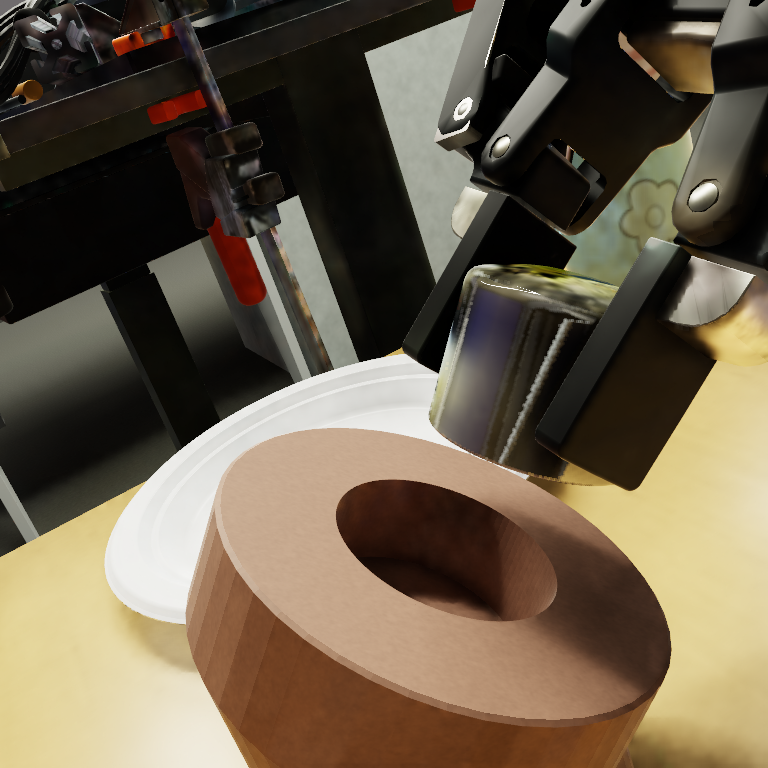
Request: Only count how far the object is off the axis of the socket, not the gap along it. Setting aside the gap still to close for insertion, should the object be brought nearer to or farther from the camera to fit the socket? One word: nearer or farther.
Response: nearer

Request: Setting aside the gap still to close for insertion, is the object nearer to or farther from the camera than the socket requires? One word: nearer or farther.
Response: farther

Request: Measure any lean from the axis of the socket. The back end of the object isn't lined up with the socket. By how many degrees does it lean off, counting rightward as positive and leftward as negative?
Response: -6°

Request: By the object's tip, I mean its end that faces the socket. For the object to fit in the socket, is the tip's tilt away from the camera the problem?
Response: No

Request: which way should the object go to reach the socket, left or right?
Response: left
